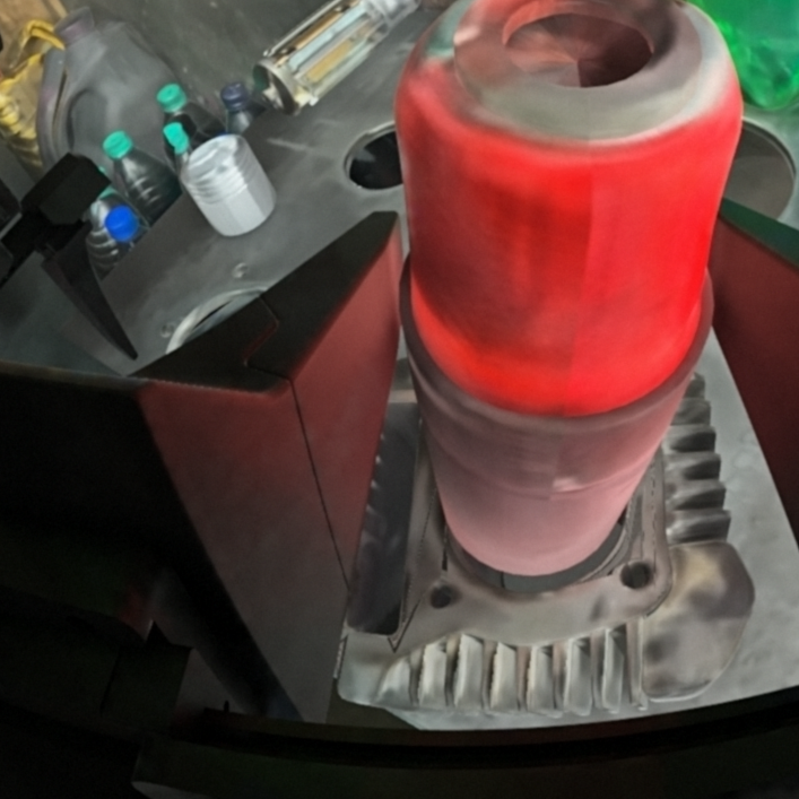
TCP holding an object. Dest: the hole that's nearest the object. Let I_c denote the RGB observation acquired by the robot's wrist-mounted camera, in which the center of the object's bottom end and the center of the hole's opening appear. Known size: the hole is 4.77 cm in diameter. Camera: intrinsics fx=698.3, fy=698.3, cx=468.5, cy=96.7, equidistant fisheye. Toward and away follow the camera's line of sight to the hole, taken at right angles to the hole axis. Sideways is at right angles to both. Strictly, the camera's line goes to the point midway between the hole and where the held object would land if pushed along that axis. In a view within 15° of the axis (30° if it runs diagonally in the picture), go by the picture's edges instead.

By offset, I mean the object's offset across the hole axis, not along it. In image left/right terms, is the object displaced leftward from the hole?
No

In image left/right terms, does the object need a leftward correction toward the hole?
Yes

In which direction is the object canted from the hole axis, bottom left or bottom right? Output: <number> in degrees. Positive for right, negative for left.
-10

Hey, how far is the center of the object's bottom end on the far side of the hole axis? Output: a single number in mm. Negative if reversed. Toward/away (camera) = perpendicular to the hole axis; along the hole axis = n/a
+1.7

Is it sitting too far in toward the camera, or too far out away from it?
Too far out away from it

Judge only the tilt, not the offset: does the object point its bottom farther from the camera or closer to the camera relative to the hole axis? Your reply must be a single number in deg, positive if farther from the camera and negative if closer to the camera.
+7

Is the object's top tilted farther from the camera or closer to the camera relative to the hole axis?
Closer

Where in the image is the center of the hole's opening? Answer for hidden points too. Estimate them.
x=535, y=508

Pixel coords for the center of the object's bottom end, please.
x=531, y=492

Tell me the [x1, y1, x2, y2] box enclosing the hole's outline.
[448, 431, 624, 591]

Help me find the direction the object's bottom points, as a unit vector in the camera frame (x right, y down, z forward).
[0.03, 0.77, 0.63]

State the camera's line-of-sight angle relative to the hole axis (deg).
21 deg

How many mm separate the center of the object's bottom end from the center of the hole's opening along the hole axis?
8.1 mm

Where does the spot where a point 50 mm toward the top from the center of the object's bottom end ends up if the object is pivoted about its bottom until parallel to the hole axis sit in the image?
x=487, y=410

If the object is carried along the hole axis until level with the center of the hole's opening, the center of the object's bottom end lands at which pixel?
x=536, y=501
